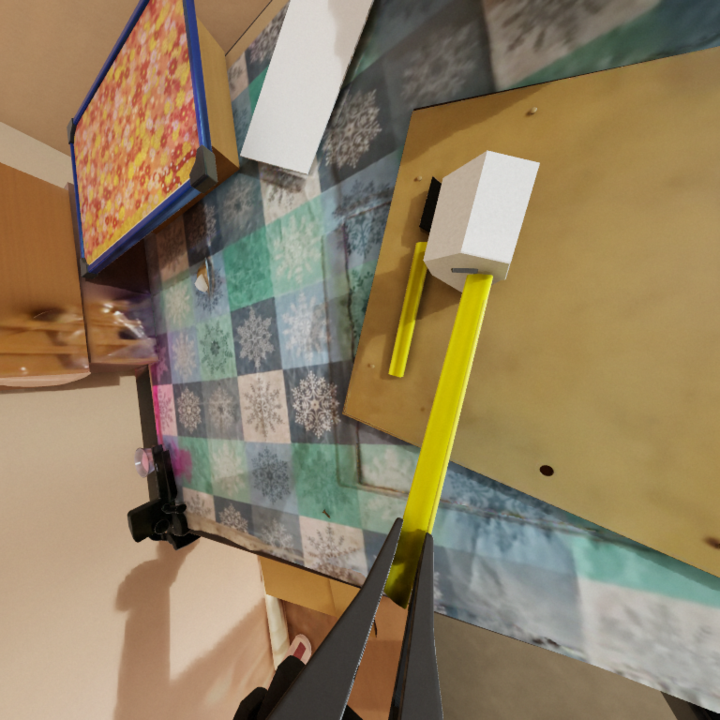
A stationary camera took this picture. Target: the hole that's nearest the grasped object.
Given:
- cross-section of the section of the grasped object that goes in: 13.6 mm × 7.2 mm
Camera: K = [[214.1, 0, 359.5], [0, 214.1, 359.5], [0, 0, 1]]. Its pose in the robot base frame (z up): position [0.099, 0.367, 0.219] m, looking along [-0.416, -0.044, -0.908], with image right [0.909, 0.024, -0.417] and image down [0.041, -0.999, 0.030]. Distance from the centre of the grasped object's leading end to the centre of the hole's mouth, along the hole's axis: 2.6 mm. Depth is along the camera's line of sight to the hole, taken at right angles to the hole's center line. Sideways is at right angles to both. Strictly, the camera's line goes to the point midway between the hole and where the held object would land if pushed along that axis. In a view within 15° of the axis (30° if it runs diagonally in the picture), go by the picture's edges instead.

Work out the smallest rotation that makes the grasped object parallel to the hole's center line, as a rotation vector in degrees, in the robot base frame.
[9, -2, -1]
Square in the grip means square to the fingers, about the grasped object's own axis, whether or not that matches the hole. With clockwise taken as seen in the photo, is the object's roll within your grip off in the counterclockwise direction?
Yes
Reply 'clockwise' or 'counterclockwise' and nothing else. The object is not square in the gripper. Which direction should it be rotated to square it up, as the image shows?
clockwise
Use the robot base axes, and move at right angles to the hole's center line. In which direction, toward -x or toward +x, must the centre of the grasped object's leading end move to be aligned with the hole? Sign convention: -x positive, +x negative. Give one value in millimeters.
8
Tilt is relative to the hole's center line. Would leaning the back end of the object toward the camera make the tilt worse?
Yes
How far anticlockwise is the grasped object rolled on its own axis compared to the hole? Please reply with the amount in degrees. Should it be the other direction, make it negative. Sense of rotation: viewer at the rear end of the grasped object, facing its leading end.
0
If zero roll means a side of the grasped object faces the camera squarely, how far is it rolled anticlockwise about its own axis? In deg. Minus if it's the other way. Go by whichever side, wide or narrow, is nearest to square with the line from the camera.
5
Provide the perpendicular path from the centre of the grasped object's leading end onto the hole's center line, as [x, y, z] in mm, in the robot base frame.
[-8.3, 1.7, 0.6]
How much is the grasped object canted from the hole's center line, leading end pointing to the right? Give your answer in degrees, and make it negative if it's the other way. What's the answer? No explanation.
-1
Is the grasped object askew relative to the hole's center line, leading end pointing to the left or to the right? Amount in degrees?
Left, 1°
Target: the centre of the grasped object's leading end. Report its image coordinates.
[479, 276]
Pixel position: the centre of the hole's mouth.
[464, 270]
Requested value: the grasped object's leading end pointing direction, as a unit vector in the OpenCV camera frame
[0.26, -0.96, 0.03]
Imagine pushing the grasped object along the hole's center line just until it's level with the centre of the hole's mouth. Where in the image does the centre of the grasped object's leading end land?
[480, 272]
